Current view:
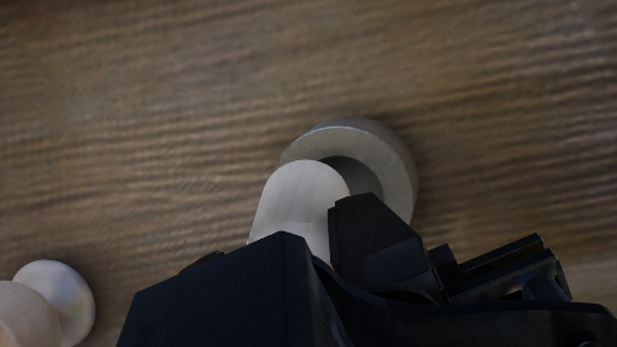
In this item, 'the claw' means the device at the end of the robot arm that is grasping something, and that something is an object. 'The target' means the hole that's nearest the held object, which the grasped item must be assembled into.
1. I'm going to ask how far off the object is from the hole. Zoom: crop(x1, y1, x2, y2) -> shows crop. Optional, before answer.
crop(200, 90, 420, 310)
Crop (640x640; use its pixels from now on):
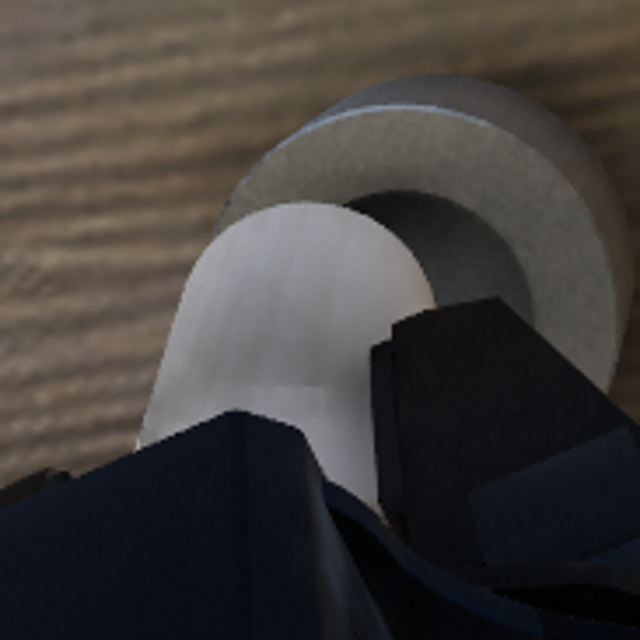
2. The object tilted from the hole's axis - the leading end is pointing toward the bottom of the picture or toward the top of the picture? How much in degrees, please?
Up, 1 deg
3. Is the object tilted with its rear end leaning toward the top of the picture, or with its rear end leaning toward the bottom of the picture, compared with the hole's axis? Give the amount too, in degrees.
Down, 1 deg
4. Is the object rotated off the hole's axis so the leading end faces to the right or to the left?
Left
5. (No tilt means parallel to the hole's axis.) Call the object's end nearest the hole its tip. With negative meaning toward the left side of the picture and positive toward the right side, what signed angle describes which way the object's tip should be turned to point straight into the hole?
+11°
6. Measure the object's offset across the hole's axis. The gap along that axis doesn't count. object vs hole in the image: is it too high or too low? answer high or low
high
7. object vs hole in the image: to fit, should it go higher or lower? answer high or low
low
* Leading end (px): (307, 329)
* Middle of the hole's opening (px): (404, 318)
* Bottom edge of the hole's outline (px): (403, 443)
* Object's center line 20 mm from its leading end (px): (304, 381)
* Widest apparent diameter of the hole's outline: 260 px
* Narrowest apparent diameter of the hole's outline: 248 px
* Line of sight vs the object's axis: 16 deg
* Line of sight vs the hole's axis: 17 deg
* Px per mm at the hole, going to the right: 8.0
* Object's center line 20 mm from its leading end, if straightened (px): (268, 376)
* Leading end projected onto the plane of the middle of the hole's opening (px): (336, 296)
